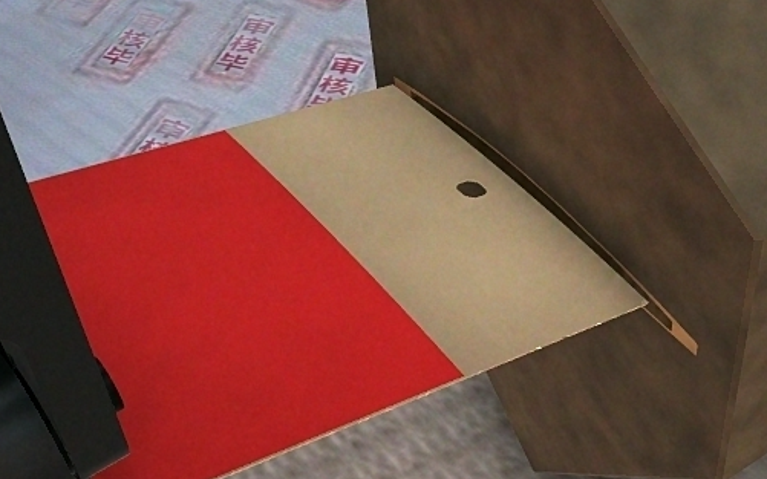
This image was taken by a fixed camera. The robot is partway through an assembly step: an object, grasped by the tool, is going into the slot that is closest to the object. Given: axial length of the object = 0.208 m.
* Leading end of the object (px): (510, 181)
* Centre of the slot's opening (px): (528, 191)
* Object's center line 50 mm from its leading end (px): (257, 264)
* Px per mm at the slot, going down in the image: 5.7
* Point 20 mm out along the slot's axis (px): (435, 242)
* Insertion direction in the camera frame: [0.84, -0.46, 0.30]
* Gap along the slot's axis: 4.2 mm
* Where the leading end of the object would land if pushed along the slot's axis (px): (530, 170)
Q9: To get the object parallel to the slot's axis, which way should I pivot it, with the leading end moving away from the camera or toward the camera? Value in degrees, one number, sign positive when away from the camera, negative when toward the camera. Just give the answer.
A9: -11
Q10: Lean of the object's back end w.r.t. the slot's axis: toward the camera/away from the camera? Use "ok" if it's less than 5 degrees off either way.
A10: Toward
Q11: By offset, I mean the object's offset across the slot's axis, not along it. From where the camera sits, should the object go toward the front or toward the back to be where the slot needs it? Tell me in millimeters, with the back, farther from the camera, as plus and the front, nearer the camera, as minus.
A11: +4.6 mm
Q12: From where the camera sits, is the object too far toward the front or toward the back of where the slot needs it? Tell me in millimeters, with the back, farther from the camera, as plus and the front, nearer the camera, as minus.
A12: -4.6 mm
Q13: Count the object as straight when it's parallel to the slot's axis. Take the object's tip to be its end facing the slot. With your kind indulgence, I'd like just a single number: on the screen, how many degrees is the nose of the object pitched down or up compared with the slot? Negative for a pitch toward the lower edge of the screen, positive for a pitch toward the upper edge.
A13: -8°
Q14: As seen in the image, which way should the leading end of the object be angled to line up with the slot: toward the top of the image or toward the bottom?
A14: top
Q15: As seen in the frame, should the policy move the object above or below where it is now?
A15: Below
